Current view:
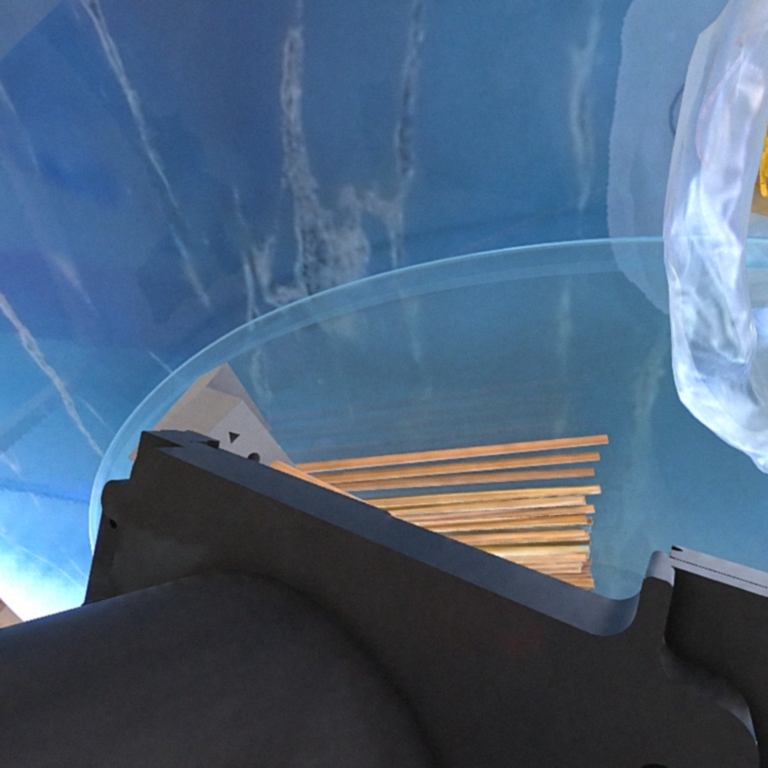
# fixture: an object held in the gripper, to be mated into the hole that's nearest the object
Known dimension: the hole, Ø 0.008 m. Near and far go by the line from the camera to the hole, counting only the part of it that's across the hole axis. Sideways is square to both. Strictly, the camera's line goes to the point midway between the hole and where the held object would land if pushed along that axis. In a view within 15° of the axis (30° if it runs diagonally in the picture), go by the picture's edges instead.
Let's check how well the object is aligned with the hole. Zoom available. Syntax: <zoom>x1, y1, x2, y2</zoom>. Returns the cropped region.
<zoom>210, 410, 310, 510</zoom>
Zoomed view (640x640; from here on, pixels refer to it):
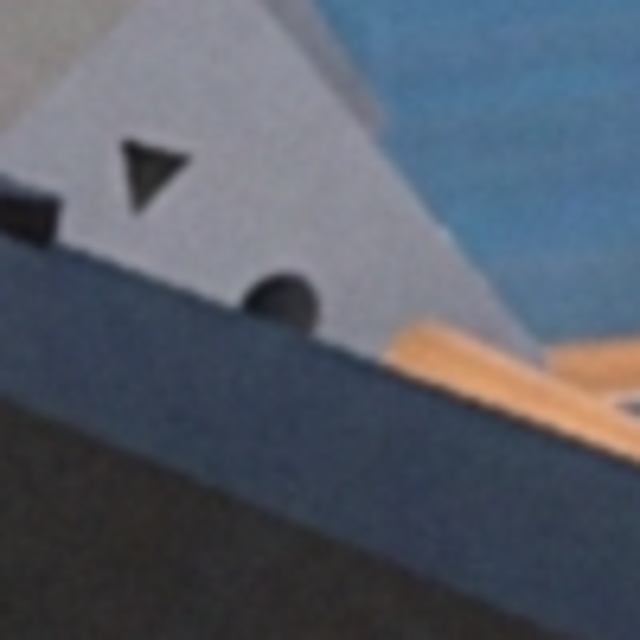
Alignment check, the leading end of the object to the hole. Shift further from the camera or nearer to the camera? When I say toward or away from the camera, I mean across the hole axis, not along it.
Further
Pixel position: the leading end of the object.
(417, 364)
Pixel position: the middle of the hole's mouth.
(277, 318)
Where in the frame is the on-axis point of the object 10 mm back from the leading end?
(489, 399)
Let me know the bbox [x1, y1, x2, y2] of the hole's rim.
[233, 272, 319, 364]
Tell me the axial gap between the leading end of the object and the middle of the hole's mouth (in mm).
24.3 mm
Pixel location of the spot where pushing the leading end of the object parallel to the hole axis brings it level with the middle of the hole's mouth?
(258, 286)
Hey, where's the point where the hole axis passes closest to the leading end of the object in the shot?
(436, 397)
